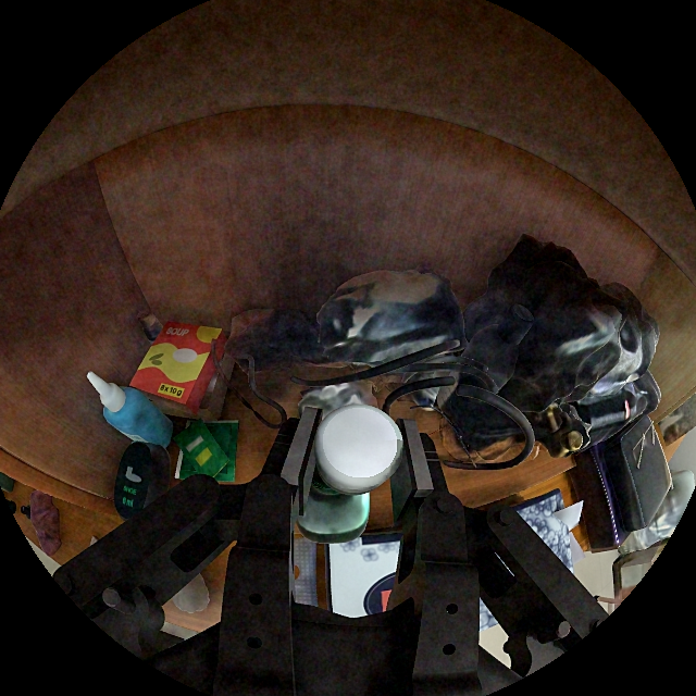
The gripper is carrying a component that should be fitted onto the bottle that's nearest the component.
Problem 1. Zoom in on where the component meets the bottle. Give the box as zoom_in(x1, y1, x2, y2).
zoom_in(300, 380, 440, 520)
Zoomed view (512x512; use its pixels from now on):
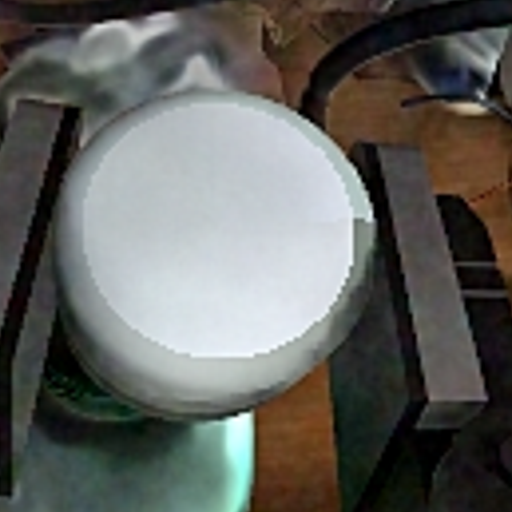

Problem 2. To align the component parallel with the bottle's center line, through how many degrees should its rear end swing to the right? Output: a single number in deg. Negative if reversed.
-1

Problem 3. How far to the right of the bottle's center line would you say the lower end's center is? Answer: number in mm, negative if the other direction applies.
9.0

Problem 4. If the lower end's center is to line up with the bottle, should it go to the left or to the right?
Left

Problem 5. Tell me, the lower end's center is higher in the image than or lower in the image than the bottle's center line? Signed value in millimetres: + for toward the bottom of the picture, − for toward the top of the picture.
-0.3
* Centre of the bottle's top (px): (113, 308)
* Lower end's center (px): (193, 290)
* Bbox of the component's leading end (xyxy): [56, 166, 327, 423]
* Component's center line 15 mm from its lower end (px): (209, 253)
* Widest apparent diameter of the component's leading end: 271 px
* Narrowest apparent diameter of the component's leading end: 253 px
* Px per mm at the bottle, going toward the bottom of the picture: 7.8
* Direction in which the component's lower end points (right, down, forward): [-0.08, 0.63, 0.77]
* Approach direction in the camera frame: [-0.07, 0.63, 0.77]
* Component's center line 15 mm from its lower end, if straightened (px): (207, 253)
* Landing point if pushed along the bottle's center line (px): (187, 307)
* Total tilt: 1 deg
